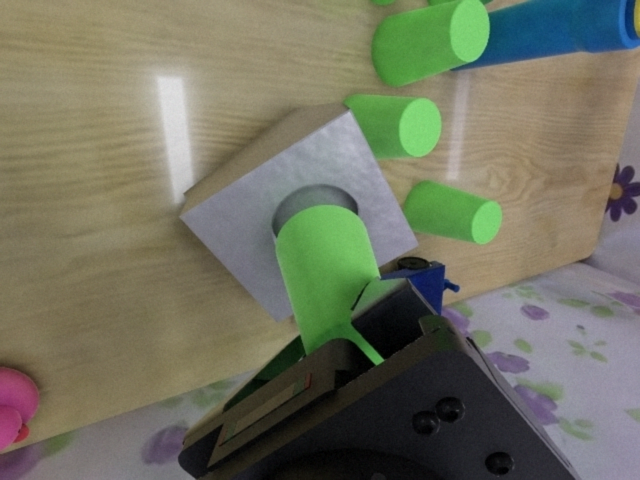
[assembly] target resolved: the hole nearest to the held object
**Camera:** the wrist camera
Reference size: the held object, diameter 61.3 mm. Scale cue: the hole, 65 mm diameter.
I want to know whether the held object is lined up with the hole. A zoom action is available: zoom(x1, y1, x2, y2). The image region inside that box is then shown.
zoom(200, 150, 430, 380)
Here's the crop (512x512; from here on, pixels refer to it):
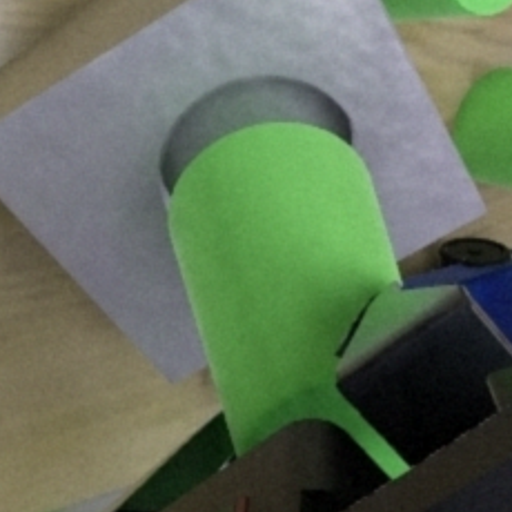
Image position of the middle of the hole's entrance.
[261, 172]
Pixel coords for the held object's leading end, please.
[272, 213]
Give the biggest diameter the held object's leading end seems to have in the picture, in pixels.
208
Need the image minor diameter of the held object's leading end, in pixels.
166
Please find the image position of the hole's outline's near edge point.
[236, 79]
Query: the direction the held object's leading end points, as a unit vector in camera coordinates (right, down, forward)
[-0.17, -0.56, 0.81]
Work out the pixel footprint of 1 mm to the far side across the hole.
2.8
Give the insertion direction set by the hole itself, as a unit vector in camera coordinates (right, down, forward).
[-0.13, -0.49, 0.86]
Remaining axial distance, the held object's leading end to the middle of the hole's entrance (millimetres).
21 mm
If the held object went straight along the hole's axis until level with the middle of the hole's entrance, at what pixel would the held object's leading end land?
[263, 180]
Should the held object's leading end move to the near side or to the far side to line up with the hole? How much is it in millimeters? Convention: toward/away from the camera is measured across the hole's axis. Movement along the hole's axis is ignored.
3 mm to the near side
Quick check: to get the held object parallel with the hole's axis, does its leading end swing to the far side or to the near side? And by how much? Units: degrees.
5° to the far side
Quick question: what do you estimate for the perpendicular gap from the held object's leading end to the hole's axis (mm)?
3
